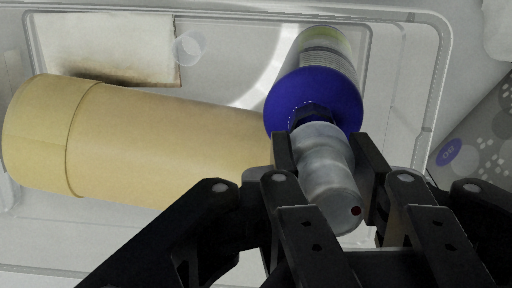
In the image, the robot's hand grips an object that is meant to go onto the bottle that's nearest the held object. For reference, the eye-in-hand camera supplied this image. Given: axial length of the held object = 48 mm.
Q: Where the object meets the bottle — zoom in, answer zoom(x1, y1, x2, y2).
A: zoom(250, 90, 420, 260)
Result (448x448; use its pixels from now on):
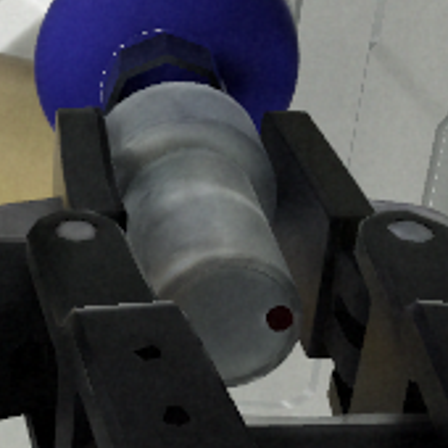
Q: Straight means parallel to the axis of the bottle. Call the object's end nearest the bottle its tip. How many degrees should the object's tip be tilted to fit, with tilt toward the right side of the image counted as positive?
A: 7.2°
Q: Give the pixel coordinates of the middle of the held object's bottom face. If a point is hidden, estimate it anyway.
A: [173, 162]
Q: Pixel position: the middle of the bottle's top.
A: [166, 115]
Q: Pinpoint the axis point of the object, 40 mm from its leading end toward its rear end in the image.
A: [227, 291]
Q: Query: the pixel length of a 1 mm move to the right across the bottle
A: 5.7
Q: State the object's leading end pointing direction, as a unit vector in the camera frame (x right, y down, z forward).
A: [-0.04, -0.39, 0.92]
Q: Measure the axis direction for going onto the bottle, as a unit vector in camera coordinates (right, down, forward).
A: [0.09, -0.41, 0.91]
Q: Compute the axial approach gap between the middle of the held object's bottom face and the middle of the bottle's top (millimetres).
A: 19.4 mm
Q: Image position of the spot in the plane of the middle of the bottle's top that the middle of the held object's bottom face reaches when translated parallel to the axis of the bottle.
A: [168, 115]
